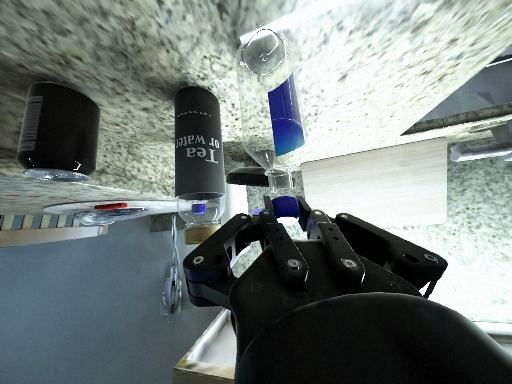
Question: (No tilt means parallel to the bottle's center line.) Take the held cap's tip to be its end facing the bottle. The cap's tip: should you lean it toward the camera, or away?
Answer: toward

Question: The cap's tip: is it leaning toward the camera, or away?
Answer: away

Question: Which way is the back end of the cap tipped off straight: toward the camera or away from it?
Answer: The back end is tipped toward the camera.
